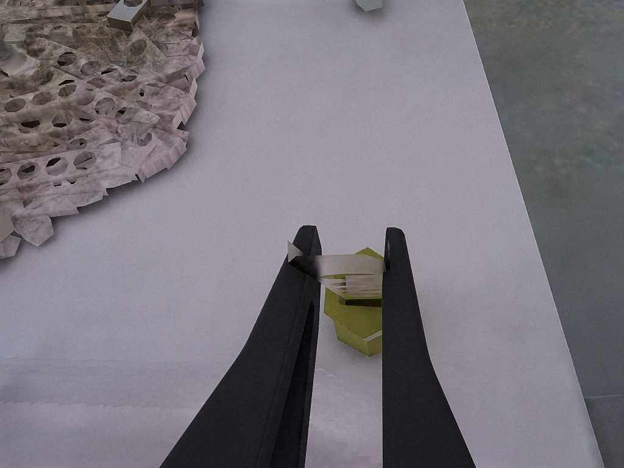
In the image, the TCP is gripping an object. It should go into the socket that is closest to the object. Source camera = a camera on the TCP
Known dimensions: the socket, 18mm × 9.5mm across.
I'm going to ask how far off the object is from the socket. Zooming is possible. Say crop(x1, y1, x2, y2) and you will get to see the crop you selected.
crop(300, 220, 410, 330)
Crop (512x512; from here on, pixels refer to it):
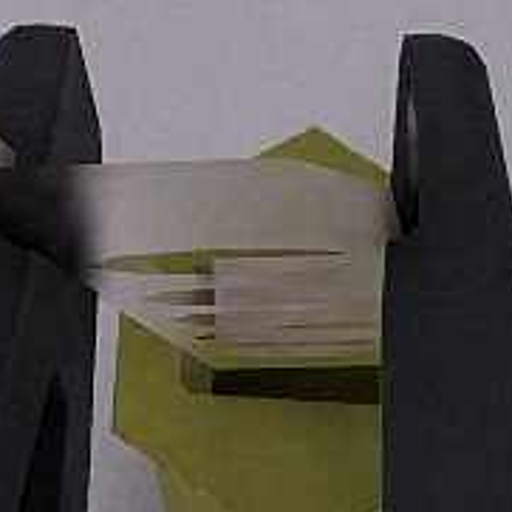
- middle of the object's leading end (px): (324, 311)
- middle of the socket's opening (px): (302, 335)
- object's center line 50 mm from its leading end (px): (276, 219)
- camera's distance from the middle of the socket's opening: 22.4 cm
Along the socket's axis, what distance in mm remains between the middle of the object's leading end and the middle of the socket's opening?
Unclear when looking along the axis: about 3 to 27 mm. A side view would settle it.
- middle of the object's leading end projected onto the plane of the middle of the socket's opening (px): (330, 324)
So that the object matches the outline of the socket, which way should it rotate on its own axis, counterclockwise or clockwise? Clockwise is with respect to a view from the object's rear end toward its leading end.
clockwise
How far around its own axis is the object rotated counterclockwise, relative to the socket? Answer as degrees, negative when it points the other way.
4.9
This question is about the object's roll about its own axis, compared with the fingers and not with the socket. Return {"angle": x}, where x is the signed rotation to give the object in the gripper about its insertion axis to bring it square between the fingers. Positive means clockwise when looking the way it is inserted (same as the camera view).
{"angle": 4.3}
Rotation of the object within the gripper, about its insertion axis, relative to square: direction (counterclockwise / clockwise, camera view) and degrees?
counterclockwise, 4.3°
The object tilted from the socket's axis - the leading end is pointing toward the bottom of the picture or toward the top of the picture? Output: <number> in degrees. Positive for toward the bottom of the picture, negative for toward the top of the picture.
-0.6
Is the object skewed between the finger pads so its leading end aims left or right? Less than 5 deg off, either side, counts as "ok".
ok
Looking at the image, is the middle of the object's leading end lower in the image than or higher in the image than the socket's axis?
higher
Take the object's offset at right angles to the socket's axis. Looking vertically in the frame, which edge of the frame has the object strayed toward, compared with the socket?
The top edge
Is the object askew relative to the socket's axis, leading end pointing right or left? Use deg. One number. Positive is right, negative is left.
0.5
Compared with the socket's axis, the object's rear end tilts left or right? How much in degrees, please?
left, 0.5 deg
